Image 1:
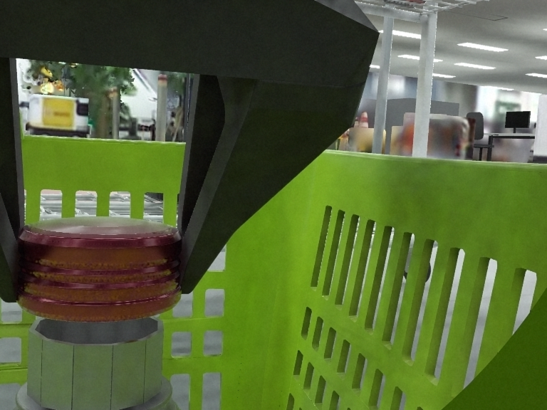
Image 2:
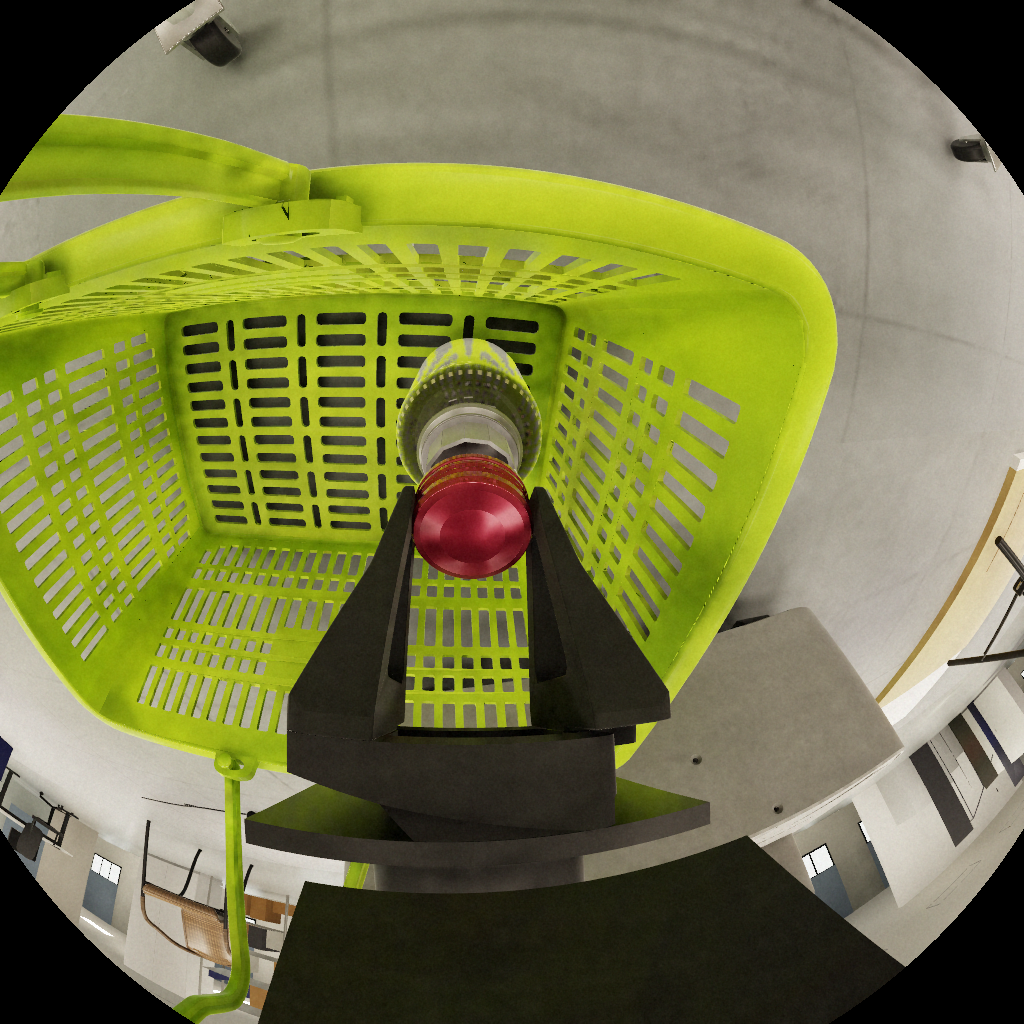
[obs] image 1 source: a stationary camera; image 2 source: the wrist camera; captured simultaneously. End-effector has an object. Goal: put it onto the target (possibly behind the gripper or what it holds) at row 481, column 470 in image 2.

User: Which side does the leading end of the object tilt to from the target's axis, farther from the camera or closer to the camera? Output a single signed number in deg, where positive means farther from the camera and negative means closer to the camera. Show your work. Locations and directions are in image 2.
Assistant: If it were straight, the object would be seen about 31° from end-on
It's seen about 31° from end-on
Its rear end leans 31 - 31 = 0°
Answer: 0

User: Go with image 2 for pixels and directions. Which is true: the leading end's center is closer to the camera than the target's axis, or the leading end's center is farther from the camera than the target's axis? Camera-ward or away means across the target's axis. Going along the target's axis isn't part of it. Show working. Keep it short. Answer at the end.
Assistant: Image 2: leading end at [471, 503], target at [470, 481]
Image 1: leading end at [100, 302], target at [98, 325]
Let g be the gap along the axis, d the offset away from image 2's camera, and s the offset to the right in image 2
s ≈ -0.2 mm
In image 2 it looks 7.4 mm out along the axis: 0.47 g + 0.88 d = 7.4
In image 1 it looks 5.6 mm out along the axis: 0.96 g - 0.28 d + 0.03 s = 5.6
Solving: g = 7.2 mm, d = 4.6 mm
Answer: farther

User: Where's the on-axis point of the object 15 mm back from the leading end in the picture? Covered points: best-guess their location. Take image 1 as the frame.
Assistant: [102, 242]

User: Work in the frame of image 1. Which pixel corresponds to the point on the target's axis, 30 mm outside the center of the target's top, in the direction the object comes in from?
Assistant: [102, 207]

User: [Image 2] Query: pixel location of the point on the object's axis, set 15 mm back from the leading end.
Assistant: [472, 528]

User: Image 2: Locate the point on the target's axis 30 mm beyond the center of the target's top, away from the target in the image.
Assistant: [472, 530]

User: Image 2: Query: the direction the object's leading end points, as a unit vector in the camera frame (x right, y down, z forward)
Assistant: [-0.11, -0.54, 0.84]

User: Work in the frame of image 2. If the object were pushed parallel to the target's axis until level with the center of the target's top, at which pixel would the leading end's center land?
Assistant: [470, 492]

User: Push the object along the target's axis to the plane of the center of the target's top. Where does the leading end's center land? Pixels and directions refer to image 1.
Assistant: [99, 330]
